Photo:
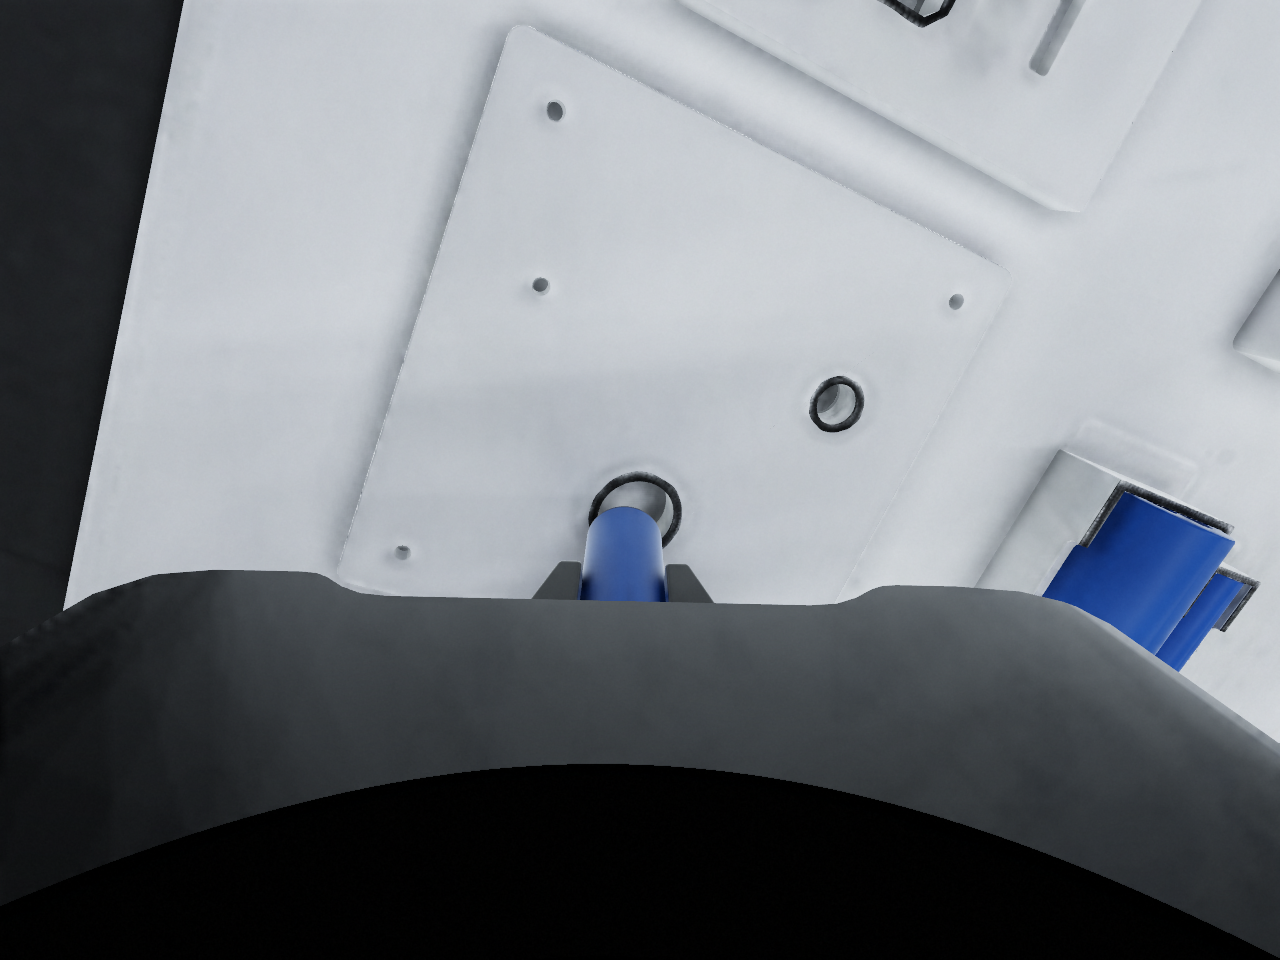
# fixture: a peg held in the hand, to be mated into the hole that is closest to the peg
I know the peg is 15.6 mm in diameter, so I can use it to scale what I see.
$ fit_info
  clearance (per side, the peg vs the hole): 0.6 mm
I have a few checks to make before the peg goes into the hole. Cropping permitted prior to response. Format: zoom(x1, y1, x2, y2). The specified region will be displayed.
zoom(510, 400, 730, 620)
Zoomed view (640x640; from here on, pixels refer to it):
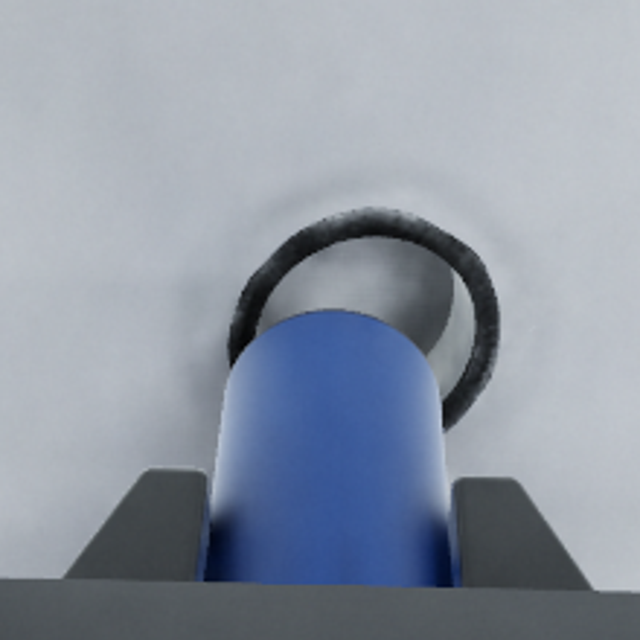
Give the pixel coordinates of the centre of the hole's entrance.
(366, 341)
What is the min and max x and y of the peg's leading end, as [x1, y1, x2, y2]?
[225, 306, 439, 500]
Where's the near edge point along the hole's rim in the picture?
(327, 245)
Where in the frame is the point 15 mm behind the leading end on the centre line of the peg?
(330, 505)
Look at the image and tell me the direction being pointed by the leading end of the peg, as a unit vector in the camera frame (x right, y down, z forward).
[-0.01, -0.37, 0.93]
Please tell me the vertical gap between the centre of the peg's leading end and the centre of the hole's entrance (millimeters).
5.8
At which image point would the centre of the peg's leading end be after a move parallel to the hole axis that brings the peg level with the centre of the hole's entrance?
(318, 369)
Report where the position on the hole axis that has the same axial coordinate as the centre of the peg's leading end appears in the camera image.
(382, 376)
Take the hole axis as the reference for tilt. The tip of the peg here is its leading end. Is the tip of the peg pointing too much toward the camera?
No
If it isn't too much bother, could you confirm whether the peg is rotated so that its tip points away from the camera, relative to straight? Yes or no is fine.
Yes
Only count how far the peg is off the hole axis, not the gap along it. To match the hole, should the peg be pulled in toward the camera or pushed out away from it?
Pulled in
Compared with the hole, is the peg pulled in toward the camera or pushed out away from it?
Pushed out
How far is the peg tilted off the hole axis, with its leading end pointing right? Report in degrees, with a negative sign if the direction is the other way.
+10
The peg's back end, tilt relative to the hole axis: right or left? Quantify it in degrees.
10° left
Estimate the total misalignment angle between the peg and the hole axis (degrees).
11
